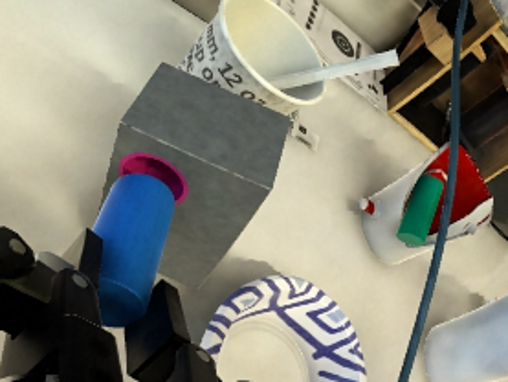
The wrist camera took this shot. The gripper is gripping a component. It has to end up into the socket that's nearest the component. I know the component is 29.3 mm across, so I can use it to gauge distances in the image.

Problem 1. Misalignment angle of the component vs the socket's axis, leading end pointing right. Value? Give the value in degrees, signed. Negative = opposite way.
-6.4

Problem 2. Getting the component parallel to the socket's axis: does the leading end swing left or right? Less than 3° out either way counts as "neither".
right

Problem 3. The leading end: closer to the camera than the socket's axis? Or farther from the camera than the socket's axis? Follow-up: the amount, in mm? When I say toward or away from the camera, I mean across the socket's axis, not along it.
0.4 mm farther

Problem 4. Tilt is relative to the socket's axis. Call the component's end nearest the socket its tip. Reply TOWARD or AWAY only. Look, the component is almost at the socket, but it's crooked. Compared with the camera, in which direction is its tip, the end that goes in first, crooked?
AWAY
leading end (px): (142, 199)
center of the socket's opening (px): (152, 180)
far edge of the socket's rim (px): (143, 197)
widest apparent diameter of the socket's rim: 65 px
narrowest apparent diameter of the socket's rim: 39 px
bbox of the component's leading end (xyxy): [110, 172, 175, 223]
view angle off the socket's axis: 52.6°
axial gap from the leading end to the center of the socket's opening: 11.4 mm
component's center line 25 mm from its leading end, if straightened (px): (118, 241)
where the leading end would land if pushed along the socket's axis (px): (152, 181)
